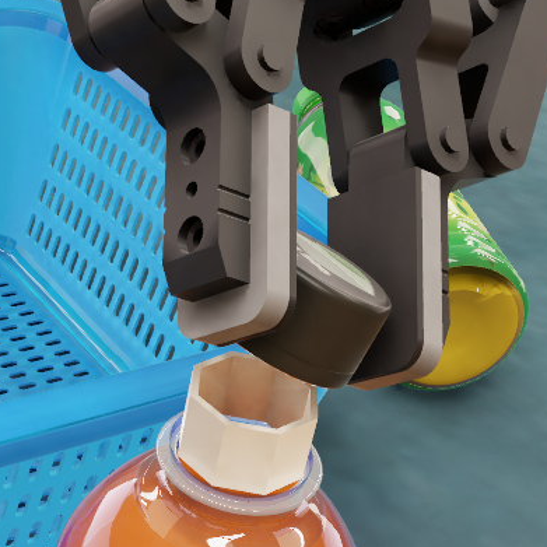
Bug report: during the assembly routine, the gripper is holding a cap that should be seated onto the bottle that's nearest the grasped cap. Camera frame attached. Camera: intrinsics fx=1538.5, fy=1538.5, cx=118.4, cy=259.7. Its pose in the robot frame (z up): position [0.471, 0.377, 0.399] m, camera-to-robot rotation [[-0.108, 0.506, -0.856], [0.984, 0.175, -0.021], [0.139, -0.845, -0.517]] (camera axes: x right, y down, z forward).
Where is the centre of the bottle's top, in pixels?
[255, 391]
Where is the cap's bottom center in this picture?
[271, 339]
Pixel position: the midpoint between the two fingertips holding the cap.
[312, 319]
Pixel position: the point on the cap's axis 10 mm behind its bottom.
[300, 293]
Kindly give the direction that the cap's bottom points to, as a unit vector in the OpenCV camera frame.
[-0.48, 0.83, 0.28]
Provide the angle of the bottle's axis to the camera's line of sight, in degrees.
55°
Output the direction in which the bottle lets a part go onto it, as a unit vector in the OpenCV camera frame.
[-0.14, 0.84, 0.52]
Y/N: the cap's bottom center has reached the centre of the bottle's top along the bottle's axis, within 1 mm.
no
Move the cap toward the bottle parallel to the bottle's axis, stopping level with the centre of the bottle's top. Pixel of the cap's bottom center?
[258, 398]
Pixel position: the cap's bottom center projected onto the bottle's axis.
[269, 332]
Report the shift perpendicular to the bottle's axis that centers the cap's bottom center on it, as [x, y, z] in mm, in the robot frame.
[-2.1, -0.5, 0.0]
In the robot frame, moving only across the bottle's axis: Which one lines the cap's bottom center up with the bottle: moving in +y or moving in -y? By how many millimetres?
-y, 1 mm
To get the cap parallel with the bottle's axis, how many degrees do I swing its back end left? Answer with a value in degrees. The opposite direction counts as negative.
18
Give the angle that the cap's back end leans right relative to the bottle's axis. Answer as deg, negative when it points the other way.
18
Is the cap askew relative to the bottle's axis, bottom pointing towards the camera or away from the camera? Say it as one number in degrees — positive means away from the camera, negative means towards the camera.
-16
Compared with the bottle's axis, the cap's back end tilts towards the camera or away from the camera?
away
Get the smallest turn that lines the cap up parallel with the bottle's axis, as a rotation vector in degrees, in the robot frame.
[20, 14, 0]
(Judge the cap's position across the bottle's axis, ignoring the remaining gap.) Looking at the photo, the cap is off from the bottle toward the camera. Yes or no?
Yes
